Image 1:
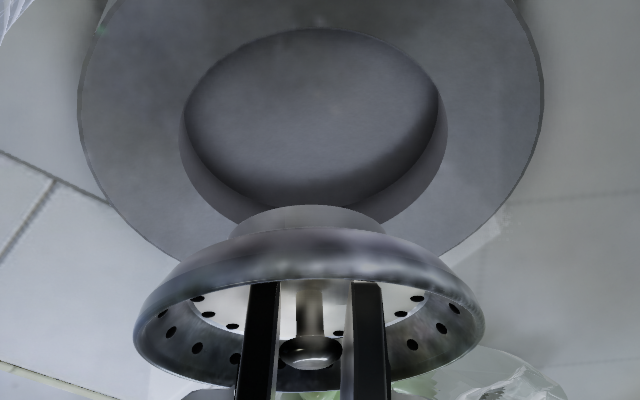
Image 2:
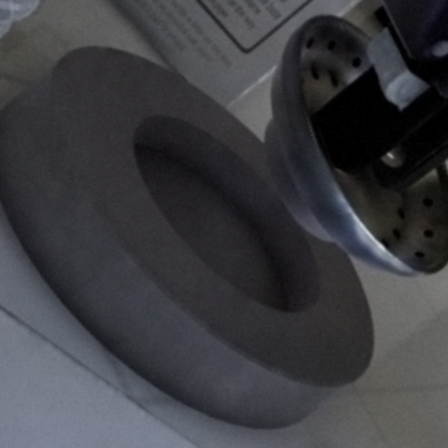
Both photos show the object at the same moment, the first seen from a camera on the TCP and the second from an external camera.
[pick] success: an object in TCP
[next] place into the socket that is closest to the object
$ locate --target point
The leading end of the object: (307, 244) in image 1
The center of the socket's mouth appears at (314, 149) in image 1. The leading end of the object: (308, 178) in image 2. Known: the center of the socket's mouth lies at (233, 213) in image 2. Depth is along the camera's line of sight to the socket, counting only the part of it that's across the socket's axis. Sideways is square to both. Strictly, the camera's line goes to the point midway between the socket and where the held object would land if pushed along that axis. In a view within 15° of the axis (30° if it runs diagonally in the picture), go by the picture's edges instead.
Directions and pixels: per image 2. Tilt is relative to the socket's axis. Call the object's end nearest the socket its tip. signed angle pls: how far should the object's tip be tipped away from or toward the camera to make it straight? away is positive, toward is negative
-9°
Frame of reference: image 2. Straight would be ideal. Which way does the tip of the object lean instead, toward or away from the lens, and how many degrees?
Away from the lens, 9°
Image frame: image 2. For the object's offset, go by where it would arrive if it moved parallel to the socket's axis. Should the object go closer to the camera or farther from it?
Farther
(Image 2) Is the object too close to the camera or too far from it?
Too close
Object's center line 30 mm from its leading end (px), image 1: (311, 362)
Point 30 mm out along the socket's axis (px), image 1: (319, 227)
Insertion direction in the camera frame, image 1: [-0.05, -0.68, 0.73]
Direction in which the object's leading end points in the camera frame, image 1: [-0.04, -0.85, 0.52]
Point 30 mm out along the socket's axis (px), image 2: (308, 153)
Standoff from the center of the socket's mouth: 27.5 mm
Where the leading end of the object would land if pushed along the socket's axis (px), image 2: (238, 233)
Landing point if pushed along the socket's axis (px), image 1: (303, 172)
